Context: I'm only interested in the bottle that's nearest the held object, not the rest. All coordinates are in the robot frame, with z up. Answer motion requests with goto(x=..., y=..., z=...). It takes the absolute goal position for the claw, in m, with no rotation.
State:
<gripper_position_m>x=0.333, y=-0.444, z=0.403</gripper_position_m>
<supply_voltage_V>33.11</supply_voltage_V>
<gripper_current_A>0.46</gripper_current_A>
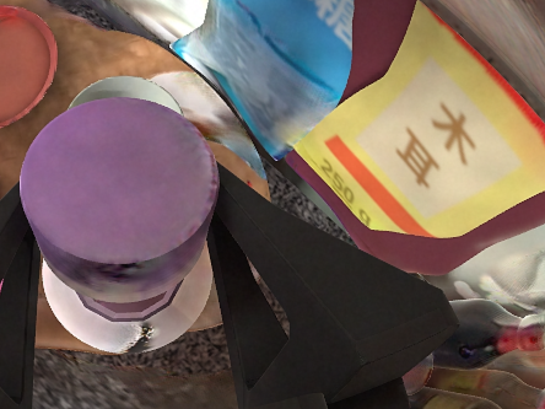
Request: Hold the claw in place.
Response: goto(x=0.333, y=-0.444, z=0.403)
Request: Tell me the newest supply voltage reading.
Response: 33.11 V
